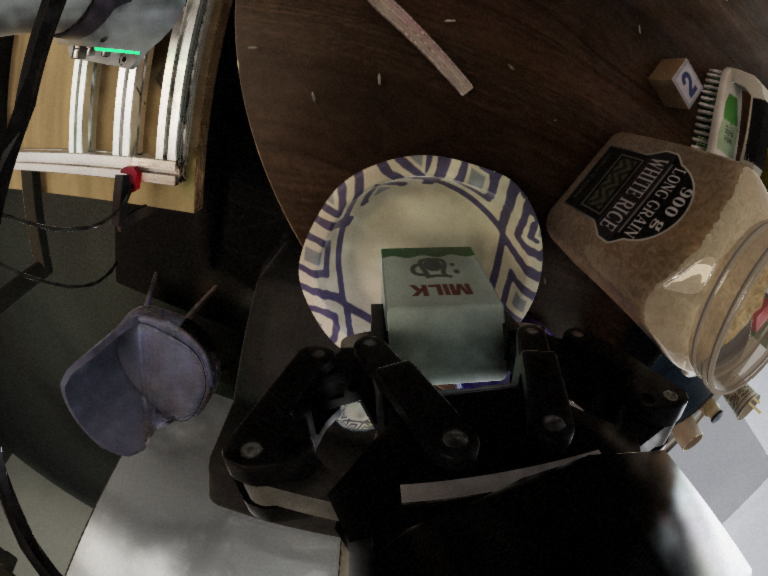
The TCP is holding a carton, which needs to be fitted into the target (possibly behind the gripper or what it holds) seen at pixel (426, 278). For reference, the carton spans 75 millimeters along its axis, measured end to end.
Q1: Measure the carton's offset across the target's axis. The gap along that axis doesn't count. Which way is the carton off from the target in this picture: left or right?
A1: left
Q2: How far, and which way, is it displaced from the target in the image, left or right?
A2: 2.4 mm left
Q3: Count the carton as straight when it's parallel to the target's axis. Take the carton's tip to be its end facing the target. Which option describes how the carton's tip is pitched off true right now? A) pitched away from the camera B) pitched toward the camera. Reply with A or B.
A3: B
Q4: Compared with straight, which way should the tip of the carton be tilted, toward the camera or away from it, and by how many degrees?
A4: Away from the camera, 6°
